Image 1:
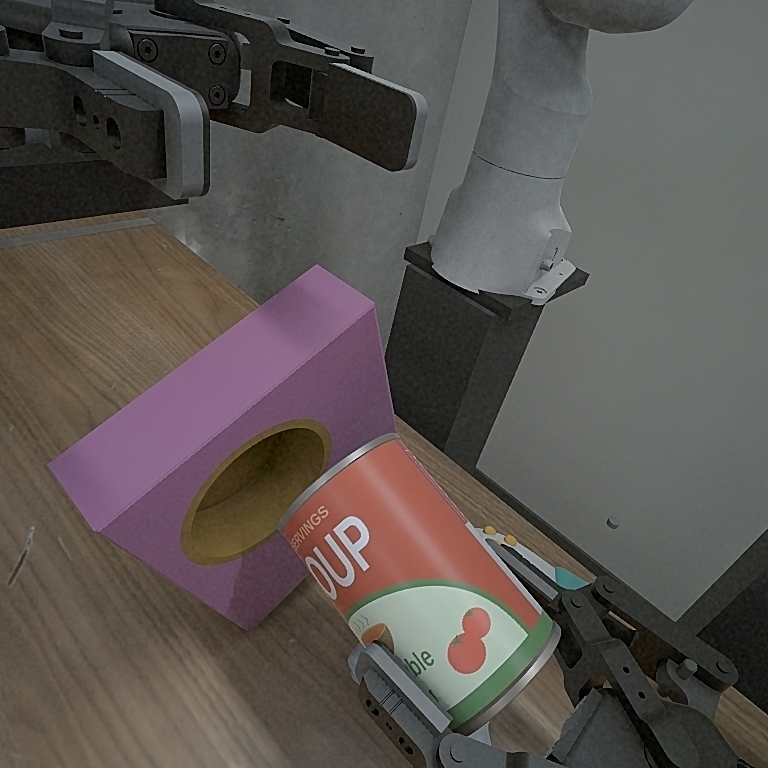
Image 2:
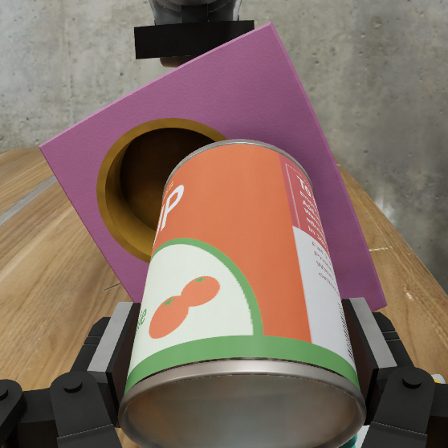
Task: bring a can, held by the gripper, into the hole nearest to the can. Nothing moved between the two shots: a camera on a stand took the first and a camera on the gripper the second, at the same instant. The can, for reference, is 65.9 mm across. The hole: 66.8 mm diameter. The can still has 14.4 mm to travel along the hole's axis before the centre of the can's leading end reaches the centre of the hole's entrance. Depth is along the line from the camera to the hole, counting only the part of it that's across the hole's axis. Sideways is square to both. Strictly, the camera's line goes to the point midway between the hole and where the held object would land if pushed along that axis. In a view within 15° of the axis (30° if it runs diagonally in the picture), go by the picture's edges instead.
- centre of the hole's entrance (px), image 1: (263,493)
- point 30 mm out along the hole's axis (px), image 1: (309,541)
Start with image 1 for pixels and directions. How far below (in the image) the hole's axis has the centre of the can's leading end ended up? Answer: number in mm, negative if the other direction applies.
-25.8
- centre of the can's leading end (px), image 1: (339,481)
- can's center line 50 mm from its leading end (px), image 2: (240,293)
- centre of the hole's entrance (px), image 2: (173,198)
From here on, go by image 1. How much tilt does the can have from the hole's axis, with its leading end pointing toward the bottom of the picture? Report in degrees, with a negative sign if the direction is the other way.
-8
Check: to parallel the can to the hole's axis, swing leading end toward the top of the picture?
no
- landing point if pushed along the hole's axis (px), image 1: (318,462)
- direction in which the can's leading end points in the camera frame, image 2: [0.05, -0.59, 0.81]
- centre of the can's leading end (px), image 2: (238,206)
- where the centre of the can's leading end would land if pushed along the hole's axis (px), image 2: (238,196)
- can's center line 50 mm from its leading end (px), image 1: (412,575)
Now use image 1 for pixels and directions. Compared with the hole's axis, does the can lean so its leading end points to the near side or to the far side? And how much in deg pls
near side, 14°
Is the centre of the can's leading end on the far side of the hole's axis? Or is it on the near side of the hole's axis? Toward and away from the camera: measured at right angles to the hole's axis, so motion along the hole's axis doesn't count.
far side
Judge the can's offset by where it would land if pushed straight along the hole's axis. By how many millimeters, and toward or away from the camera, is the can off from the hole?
15.8 mm away from the camera.
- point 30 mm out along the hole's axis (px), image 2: (163,222)
